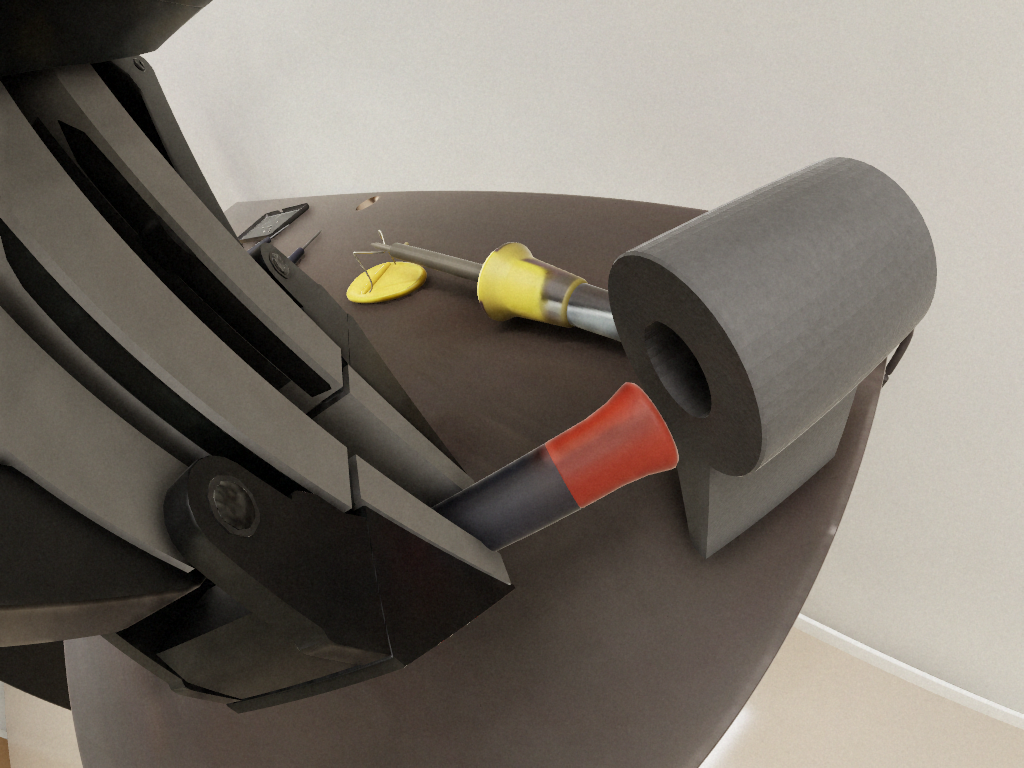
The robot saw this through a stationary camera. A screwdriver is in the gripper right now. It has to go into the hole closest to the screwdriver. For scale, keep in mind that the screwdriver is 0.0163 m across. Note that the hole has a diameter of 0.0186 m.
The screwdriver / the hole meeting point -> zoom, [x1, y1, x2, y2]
[350, 210, 790, 650]
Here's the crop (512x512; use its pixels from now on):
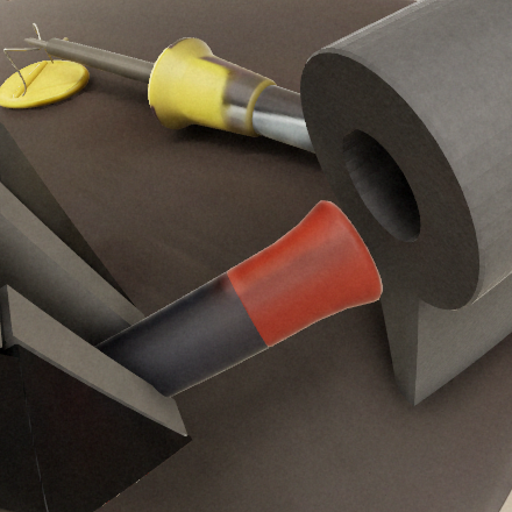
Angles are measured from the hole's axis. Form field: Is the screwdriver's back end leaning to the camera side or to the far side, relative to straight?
The back end leans 5° to the far side.
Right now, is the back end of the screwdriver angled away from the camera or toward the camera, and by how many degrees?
Away from the camera, 5 degrees
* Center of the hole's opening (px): (379, 186)
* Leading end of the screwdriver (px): (353, 247)
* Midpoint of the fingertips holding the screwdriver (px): (87, 406)
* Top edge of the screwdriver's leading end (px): (325, 198)
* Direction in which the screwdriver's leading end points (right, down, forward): [0.87, -0.49, -0.04]
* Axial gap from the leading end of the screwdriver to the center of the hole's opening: 0.0078 m
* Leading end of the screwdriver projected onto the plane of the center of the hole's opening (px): (396, 220)
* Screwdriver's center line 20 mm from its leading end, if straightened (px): (232, 320)
